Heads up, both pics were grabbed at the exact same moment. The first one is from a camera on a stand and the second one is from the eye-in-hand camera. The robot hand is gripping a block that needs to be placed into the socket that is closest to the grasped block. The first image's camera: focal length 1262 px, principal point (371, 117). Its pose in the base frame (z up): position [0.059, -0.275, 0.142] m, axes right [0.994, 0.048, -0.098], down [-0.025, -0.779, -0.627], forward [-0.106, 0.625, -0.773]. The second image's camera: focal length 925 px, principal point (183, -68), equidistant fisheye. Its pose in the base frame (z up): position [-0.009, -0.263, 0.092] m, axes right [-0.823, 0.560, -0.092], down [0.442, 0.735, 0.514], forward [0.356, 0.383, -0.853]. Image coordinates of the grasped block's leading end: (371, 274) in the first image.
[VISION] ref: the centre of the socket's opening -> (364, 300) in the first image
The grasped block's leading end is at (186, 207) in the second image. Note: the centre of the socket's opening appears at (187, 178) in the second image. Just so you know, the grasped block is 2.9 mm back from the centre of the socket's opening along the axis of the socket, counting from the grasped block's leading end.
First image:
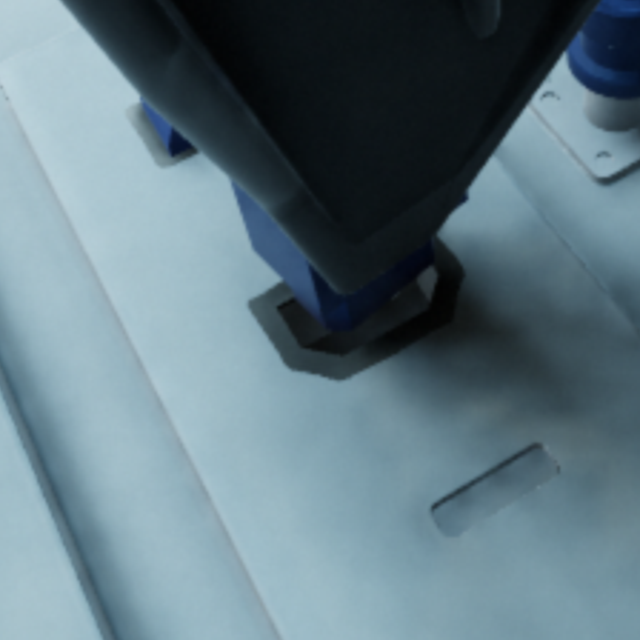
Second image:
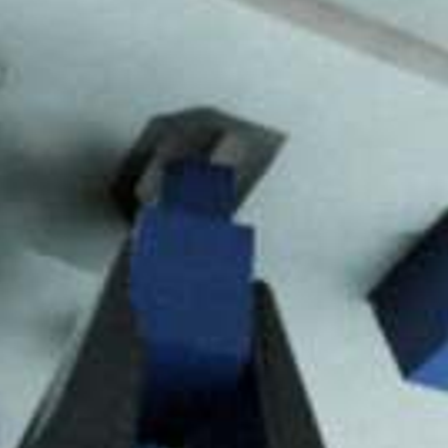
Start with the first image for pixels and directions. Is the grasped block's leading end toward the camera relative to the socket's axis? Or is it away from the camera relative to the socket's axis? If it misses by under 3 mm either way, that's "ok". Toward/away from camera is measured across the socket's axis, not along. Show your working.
The first image: leading end at (371, 274), socket at (364, 300)
The second image: leading end at (186, 207), socket at (187, 178)
Let g be the gap along the axis, d the offset away from the first image's camera, and s the offset to the right in the first image
s ≈ 1.3 mm
In the first image it looks 2.7 mm out along the axis: 0.52 g + 0.85 d - 0.01 s = 2.7
In the second image it looks 0.3 mm across the axis (right is positive): 0.78 d - 0.63 s = 0.3
Solving: g = 2.9 mm, d = 1.4 mm
Final answer: ok

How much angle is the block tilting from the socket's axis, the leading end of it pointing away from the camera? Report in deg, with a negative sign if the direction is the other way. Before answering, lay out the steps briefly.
Leading end at (371, 274)
10 mm back along its center line: (361, 226)
If it were straight, that would be at (362, 226)
The difference has a component of 0.3 px toward the camera
At about 7.58 px/mm, that's 0.3 / 7.58 = 0.0 mm
Its back end leans asin(0.0 / 10) = 0° that way
Final answer: 0

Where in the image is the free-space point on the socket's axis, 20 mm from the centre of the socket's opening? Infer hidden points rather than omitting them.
(345, 201)

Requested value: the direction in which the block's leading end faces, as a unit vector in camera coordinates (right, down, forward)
[0.11, 0.62, 0.78]

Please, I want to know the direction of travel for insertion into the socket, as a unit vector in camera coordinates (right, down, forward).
[0.10, 0.63, 0.77]

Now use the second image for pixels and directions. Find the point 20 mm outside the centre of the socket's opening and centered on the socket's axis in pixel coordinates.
(170, 313)

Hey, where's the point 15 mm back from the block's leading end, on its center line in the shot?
(174, 308)

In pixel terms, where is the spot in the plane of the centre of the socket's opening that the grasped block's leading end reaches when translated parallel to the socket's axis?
(188, 189)

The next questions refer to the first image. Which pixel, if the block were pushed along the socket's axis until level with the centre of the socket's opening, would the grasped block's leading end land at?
(373, 287)

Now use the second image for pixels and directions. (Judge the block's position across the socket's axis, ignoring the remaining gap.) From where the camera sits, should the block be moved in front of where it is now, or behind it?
in front

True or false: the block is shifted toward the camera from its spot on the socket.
False
